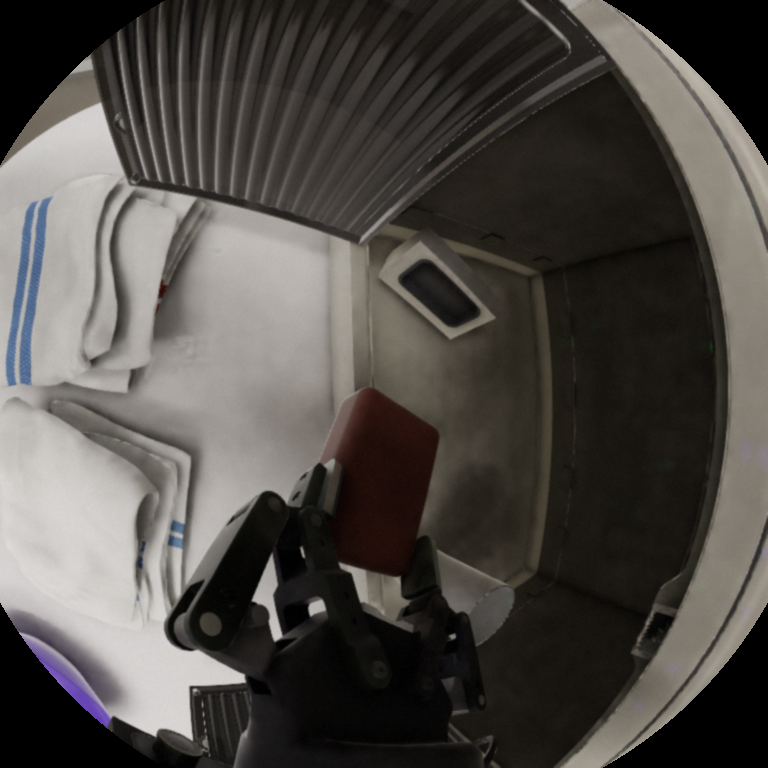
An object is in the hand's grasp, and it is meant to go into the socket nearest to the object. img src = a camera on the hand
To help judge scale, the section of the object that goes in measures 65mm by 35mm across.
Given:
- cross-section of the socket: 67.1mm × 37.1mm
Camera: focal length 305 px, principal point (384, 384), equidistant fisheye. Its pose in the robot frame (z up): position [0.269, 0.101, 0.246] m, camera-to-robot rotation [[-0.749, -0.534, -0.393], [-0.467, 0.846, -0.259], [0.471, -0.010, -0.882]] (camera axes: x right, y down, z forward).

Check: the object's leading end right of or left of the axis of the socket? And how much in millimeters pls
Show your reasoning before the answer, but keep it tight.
Leading end at (393, 412), socket at (439, 295)
Gap along the axis ≈ 114.2 mm
Pushed straight in, it lands at (433, 299)
Its miss has a component of 5.1 px left
Scale that way ≈ 1.16 px/mm
Offset = 5.1 / 1.16 = 4.4 mm
Answer: left, 4.4 mm

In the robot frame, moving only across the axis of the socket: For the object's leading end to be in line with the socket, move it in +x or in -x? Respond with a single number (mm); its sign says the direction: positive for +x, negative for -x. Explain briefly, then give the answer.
Move right ≈ 4.4 mm, along [-0.85, -0.14, 0.50]
Move away from the camera ≈ -6.1 mm, along [-0.52, 0.23, -0.82]
x: 4.4 × -0.85 + -6.1 × -0.52 = -0.6 mm
Answer: -0.6

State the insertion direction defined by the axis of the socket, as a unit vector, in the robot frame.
[0.00, -0.96, -0.27]

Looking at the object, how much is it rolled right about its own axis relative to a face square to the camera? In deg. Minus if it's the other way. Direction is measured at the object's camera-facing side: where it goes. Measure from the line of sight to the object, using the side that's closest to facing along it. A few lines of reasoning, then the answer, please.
Across its leading end, its midline runs from (358, 390) to (425, 432)
Square to the camera, that would run from (351, 400) to (435, 424)
So it's rolled about 30° right
Answer: 30

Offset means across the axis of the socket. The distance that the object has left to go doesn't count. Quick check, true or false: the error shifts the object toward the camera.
False

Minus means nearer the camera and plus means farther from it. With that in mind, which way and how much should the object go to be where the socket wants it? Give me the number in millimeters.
-6.1 mm

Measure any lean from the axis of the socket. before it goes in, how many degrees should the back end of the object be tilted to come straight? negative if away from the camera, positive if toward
-3°

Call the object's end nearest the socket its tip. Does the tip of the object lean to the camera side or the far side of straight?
It leans to the far side, by 3°.

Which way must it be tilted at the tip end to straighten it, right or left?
right

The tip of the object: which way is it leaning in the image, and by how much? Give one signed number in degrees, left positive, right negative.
3°

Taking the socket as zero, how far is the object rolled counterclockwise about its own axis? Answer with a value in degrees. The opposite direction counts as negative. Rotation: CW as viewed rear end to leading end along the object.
2

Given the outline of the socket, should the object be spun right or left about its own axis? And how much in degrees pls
right, 2°

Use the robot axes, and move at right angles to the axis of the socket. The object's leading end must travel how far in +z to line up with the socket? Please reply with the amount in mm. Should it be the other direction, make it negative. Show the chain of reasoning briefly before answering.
Move right ≈ 4.4 mm, along [-0.85, -0.14, 0.50]
Move away from the camera ≈ -6.1 mm, along [-0.52, 0.23, -0.82]
z: 4.4 × 0.5 + -6.1 × -0.82 = 7.2 mm
Answer: 7.2

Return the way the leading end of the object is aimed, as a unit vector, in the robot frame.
[0.01, -0.94, -0.35]
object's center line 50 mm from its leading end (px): (372, 483)
